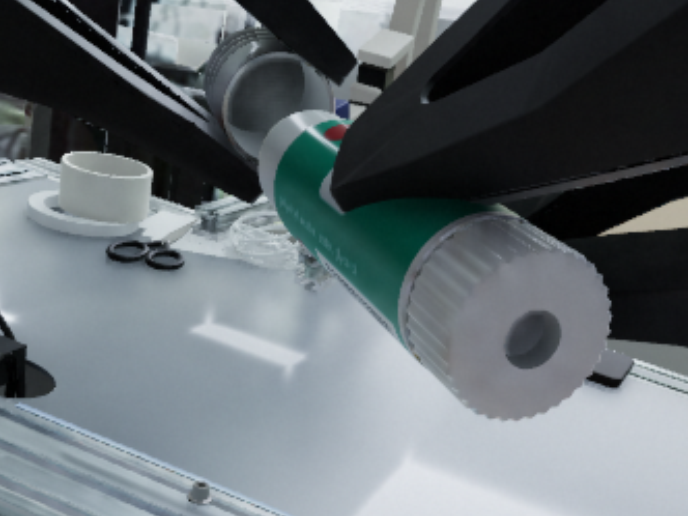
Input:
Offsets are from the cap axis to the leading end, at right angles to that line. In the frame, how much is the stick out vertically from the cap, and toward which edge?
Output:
4.0 mm, toward the bottom edge

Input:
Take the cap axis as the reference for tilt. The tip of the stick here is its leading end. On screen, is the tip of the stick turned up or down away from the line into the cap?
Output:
down

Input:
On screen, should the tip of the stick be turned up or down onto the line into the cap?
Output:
up

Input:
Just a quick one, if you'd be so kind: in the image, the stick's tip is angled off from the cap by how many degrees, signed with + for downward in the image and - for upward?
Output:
+3°

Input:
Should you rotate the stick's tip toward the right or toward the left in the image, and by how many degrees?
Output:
Toward the right, 4°

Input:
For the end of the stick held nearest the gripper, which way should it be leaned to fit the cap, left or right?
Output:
left

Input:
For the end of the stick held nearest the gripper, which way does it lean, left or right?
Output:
right
